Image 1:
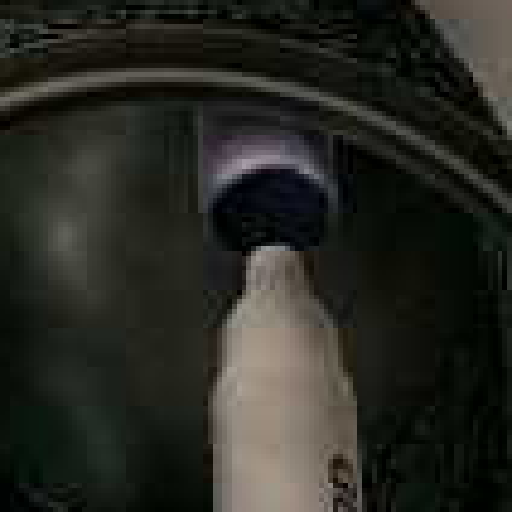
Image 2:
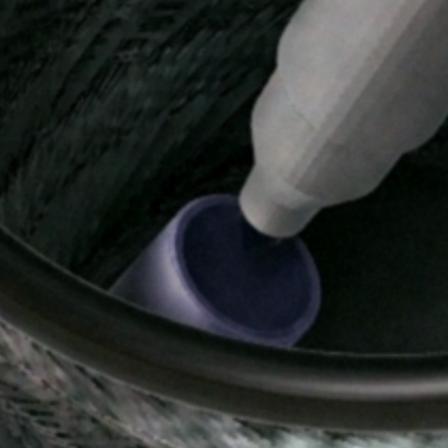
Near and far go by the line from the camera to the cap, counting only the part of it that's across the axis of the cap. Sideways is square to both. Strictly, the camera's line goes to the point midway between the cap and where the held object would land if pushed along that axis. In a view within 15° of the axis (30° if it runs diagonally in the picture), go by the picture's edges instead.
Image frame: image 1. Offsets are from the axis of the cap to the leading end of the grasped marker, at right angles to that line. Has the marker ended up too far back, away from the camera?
No
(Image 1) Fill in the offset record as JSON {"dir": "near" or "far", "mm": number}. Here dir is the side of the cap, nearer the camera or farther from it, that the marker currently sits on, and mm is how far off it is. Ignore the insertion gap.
{"dir": "near", "mm": 1.8}
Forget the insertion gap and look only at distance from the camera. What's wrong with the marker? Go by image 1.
Too close to the camera.
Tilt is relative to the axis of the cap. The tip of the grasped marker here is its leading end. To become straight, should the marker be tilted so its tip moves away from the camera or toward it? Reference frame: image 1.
It should be tilted so its tip moves toward the camera.
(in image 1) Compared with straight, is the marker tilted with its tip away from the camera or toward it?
It's tilted with its tip away from the camera.
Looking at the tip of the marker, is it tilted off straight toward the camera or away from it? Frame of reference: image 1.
Away
